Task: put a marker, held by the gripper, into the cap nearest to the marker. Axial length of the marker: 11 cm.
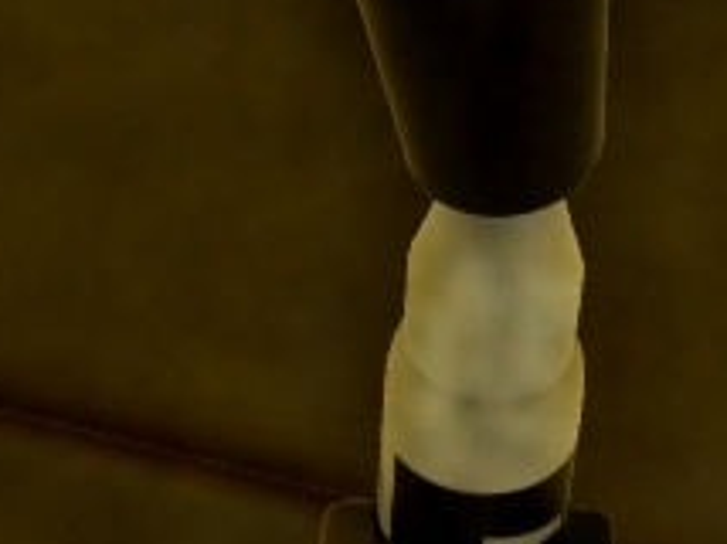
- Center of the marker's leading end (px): [505, 170]
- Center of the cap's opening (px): [504, 145]
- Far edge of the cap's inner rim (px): [496, 82]
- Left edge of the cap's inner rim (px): [410, 157]
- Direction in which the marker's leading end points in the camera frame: [0.06, -0.74, -0.67]
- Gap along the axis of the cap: 2.3 mm
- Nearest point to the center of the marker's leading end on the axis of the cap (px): [507, 166]
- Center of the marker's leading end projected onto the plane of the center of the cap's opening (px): [502, 149]

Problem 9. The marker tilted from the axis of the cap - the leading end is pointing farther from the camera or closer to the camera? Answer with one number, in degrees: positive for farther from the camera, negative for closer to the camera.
4

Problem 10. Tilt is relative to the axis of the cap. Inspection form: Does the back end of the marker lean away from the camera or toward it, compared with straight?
The back end leans 4° toward the camera.

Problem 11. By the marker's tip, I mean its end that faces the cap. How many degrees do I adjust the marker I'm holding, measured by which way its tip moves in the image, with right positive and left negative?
-10°

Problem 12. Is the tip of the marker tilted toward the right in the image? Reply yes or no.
yes
